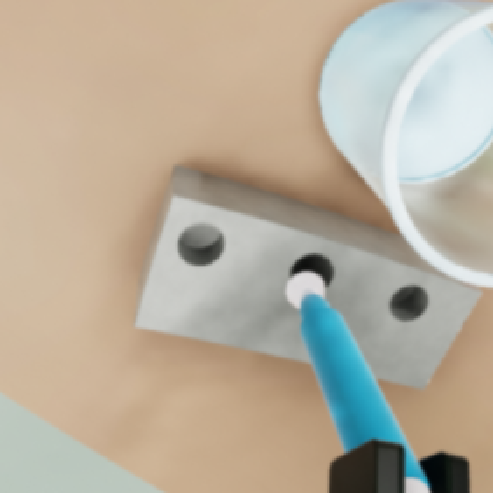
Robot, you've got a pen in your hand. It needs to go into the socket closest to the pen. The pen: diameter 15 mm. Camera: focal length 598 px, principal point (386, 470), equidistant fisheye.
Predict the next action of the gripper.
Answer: Swing the pen's rear end 5° to the far side, pivoting on its leading end. Move the pen 4.6 mm right and 2.7 mm to the near side. Then slide it straight in.
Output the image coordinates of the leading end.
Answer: (304, 288)
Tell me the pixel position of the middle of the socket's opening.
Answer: (312, 274)
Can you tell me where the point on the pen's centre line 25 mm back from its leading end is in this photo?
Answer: (316, 315)
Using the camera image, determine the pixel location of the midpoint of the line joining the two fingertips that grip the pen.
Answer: (398, 458)
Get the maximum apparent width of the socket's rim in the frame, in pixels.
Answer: 45
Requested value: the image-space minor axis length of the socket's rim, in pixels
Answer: 38
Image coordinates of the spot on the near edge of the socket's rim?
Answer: (304, 256)
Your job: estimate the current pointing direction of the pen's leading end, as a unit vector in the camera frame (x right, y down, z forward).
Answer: [-0.28, -0.63, 0.72]
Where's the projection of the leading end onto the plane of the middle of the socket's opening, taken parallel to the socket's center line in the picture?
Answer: (303, 284)
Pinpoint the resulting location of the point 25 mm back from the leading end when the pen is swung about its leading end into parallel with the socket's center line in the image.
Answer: (317, 320)
